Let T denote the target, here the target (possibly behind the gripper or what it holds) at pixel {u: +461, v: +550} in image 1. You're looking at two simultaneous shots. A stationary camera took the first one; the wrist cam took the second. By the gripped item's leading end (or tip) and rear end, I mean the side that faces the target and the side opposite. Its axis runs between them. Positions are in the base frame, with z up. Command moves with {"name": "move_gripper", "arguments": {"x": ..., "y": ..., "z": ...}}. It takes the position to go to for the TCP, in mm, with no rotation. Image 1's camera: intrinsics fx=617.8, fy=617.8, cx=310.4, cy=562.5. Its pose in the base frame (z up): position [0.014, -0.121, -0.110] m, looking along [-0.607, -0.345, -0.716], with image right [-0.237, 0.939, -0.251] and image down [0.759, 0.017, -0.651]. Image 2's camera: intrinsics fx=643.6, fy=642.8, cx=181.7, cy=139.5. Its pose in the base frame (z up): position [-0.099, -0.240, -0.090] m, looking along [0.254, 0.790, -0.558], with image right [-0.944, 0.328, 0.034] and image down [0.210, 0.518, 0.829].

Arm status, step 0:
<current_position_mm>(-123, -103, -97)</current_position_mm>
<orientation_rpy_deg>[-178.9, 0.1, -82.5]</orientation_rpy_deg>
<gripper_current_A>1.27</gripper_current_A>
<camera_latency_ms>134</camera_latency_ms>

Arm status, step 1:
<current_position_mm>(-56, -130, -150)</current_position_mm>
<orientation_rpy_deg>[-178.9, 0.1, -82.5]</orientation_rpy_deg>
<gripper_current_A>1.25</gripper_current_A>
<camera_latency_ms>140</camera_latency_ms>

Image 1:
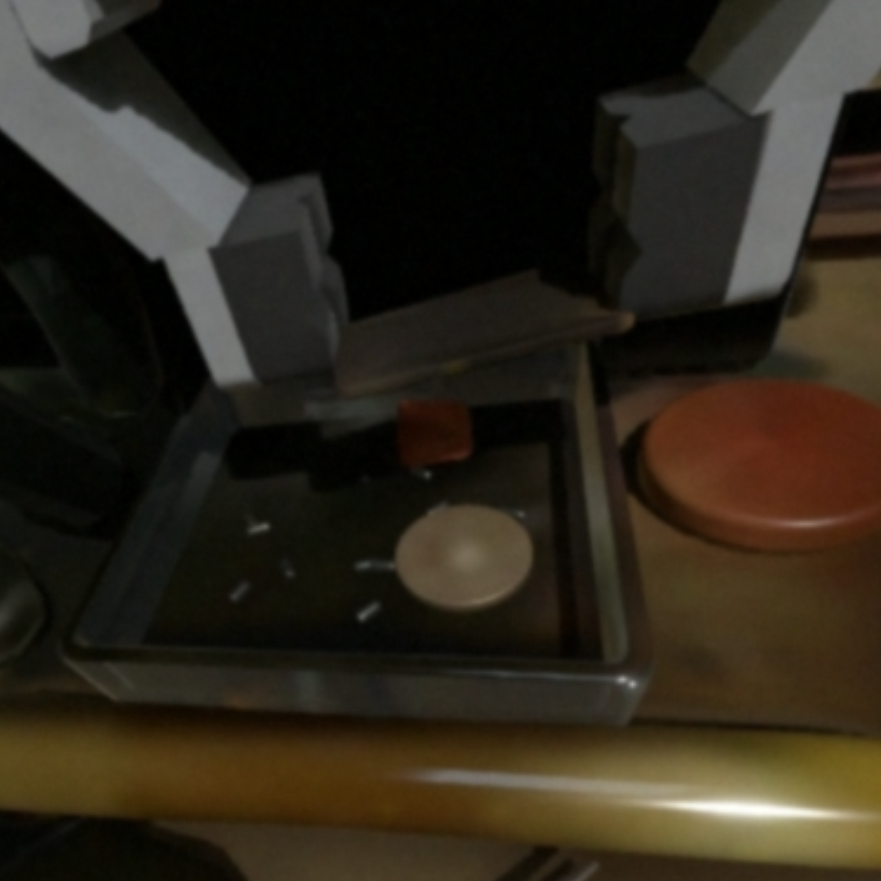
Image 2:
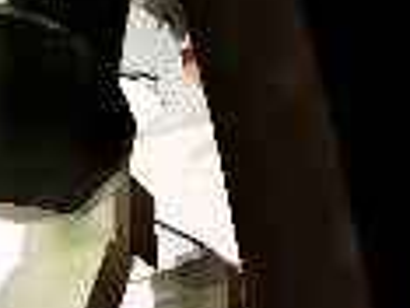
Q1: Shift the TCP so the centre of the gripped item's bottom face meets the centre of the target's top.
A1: {"name": "move_gripper", "arguments": {"x": -52, "y": -132, "z": -182}}

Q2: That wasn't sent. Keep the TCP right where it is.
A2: {"name": "move_gripper", "arguments": {"x": -56, "y": -130, "z": -150}}

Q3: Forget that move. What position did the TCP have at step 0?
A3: (-123, -103, -97)
